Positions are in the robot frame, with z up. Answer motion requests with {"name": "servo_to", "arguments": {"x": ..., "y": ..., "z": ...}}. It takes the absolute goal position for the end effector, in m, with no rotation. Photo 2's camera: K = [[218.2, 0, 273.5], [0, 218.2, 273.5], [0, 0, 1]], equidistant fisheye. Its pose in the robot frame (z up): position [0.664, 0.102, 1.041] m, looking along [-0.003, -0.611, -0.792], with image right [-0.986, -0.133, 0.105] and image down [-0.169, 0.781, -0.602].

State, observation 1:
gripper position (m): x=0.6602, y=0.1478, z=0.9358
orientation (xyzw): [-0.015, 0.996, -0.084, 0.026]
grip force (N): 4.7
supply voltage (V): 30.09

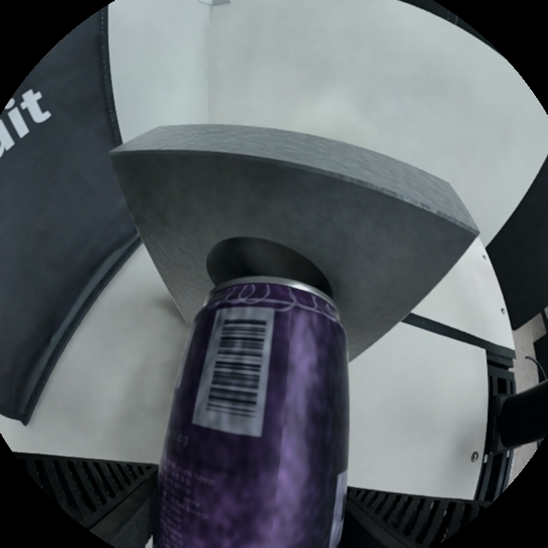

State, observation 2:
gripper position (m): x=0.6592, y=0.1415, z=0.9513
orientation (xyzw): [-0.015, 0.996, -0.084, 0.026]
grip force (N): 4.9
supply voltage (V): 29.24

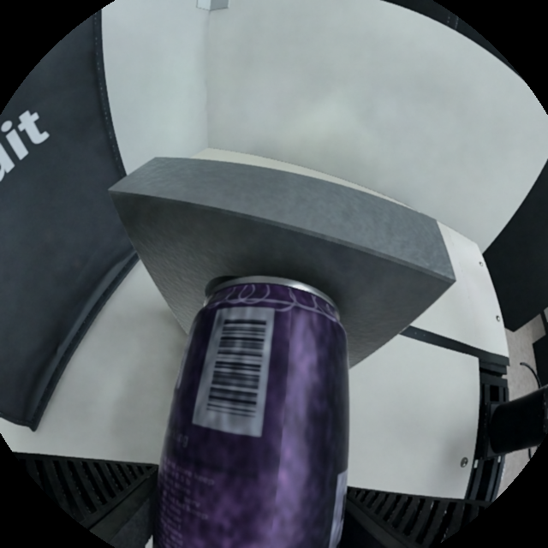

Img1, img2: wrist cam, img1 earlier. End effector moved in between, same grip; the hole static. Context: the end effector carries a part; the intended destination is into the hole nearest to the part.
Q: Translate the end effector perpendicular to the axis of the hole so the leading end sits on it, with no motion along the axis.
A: {"name": "servo_to", "arguments": {"x": 0.6657, "y": 0.1402, "z": 0.9318}}

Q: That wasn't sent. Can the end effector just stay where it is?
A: {"name": "servo_to", "arguments": {"x": 0.6592, "y": 0.1415, "z": 0.9513}}
